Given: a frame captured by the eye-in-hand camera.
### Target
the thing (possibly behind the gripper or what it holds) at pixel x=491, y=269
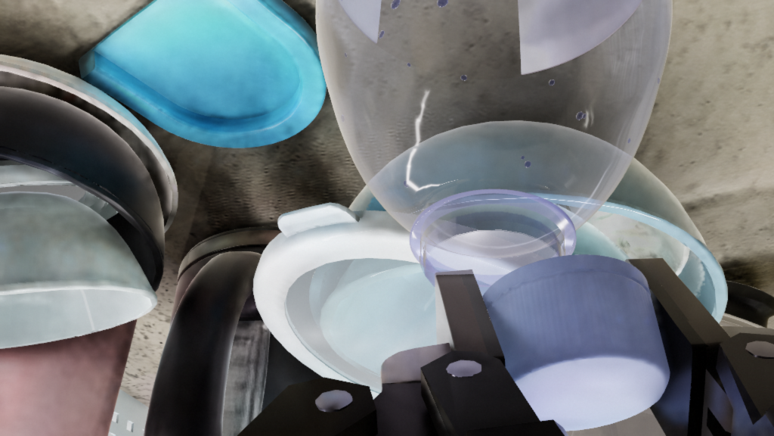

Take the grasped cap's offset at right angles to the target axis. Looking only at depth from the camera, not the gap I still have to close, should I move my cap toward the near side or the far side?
Toward the near side.

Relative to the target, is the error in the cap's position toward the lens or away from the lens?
Away from the lens

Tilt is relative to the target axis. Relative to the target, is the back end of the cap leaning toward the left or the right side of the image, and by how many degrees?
Toward the right side, 7 degrees

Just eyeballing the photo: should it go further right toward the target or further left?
It should go further left.
